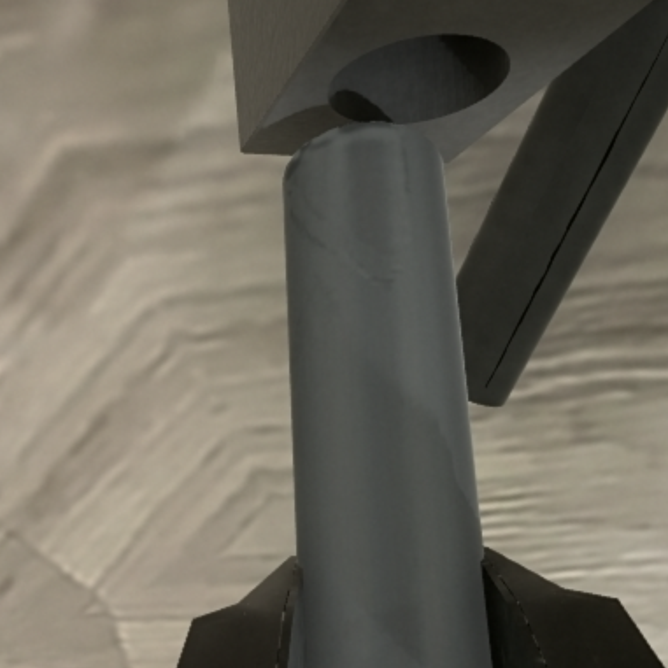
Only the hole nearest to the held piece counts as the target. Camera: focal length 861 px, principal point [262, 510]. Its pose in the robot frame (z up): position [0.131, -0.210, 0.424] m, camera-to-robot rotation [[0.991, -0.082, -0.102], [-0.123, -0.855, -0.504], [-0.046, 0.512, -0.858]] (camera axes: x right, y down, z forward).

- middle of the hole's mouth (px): [417, 84]
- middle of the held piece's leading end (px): [362, 178]
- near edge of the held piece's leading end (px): [354, 121]
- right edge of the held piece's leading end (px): [443, 165]
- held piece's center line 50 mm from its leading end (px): [380, 442]
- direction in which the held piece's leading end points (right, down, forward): [-0.03, -0.95, 0.30]
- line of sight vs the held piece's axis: 52°
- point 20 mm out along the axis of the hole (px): [427, 207]
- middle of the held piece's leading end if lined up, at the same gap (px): [422, 146]
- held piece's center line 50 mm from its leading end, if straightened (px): [385, 461]
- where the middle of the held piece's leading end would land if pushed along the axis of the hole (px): [357, 119]
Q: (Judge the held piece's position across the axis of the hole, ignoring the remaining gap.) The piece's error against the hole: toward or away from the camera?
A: Away
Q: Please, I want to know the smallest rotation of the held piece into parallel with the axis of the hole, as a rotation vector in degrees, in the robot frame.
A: [18, 1, 1]
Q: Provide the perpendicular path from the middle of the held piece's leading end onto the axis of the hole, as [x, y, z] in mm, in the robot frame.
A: [9.6, 5.2, 9.0]
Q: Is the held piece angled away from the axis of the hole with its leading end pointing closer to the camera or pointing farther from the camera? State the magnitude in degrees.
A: farther, 18°
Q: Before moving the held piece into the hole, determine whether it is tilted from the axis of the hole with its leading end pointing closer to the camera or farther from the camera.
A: farther
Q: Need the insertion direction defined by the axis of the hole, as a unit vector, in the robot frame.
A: [0.00, 0.86, -0.50]
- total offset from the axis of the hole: 14.2 mm
